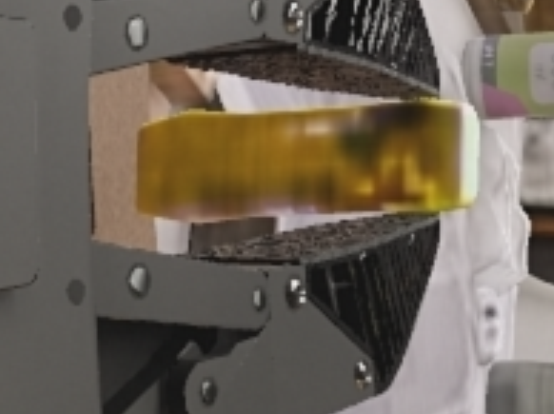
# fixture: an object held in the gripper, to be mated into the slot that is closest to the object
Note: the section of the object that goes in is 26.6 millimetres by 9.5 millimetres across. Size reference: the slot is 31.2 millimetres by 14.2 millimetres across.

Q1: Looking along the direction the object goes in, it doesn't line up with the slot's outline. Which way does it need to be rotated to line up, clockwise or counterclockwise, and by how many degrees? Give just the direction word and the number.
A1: counterclockwise 6
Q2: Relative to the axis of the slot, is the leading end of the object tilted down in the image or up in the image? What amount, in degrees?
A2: 1° up
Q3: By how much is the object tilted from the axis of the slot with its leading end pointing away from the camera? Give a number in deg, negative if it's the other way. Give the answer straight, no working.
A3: 11
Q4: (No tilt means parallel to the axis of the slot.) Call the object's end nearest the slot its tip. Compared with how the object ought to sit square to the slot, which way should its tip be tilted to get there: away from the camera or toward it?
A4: Toward it
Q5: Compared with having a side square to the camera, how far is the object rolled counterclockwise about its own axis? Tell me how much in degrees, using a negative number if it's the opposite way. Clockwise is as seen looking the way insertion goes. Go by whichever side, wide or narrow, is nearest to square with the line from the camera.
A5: -6
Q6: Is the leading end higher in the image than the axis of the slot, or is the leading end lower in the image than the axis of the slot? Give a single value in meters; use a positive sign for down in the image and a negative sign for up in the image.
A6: -0.001
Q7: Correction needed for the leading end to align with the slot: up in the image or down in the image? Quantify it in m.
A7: 0.001 m down
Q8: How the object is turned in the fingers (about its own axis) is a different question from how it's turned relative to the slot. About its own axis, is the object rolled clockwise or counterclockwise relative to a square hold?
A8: Clockwise
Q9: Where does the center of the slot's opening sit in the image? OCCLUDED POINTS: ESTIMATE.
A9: (77, 178)
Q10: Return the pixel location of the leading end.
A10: (144, 170)
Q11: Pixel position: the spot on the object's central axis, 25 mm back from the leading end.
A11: (217, 165)
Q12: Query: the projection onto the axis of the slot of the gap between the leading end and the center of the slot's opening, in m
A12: 0.021
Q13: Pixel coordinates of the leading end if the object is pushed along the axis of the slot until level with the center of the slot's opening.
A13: (80, 176)
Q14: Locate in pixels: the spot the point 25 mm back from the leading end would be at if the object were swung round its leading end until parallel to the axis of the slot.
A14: (228, 163)
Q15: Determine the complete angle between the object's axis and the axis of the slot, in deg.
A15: 11
